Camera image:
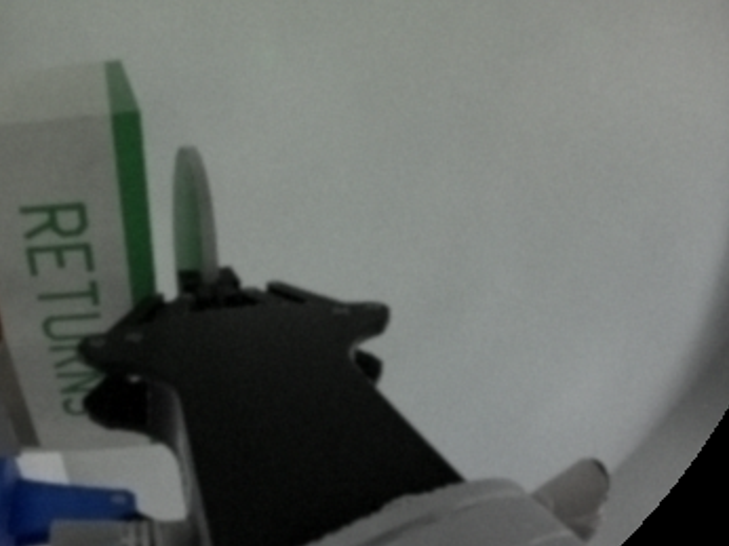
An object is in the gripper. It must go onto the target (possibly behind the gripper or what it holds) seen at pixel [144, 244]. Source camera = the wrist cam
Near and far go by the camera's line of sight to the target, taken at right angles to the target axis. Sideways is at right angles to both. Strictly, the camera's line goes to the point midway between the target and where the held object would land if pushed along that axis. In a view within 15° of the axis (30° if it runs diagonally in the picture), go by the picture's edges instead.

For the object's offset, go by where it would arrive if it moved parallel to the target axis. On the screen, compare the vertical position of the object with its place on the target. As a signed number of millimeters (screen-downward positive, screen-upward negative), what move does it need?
-7 mm
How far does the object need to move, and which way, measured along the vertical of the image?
7 mm toward the top
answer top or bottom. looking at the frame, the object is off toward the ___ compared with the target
bottom
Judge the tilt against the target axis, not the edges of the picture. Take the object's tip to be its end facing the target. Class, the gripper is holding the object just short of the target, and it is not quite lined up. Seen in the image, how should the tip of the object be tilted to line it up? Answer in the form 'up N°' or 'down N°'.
down 4°
